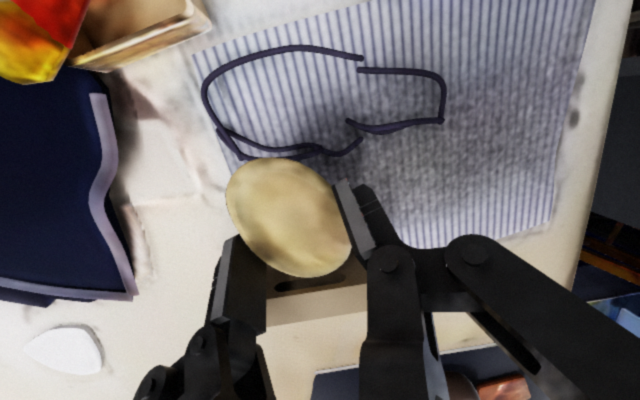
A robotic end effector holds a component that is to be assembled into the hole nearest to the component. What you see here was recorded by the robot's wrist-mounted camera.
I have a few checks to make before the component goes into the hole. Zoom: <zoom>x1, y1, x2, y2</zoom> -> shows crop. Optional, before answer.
<zoom>200, 120, 460, 380</zoom>
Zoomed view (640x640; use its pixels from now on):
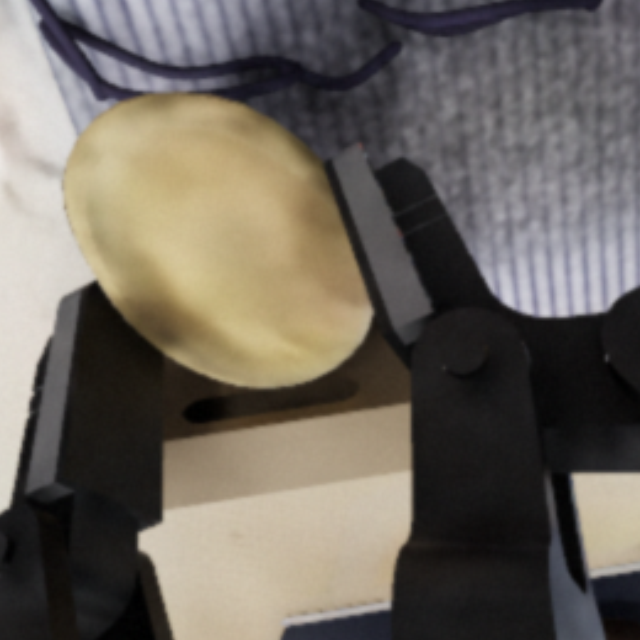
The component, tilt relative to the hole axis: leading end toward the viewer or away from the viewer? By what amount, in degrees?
Away, 18 degrees
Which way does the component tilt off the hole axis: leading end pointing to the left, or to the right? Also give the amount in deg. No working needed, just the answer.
Right, 17 degrees
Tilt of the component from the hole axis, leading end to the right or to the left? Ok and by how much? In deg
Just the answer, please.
Right, 17 degrees
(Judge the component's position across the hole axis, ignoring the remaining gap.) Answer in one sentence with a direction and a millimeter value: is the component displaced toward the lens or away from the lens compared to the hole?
It is displaced 3.3 mm away from the lens.
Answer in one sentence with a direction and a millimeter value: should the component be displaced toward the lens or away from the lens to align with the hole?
It should be displaced 3.3 mm toward the lens.
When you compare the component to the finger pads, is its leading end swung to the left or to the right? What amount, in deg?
Left, 6 degrees
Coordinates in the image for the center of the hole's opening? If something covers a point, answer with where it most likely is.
(271, 400)
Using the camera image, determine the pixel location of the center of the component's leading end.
(312, 373)
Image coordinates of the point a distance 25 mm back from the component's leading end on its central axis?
(268, 310)
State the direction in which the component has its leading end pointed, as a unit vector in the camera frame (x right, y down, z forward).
[0.36, 0.68, 0.63]
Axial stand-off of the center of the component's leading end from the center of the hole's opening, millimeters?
2.4 mm
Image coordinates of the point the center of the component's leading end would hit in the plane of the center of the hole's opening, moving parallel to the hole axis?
(313, 382)
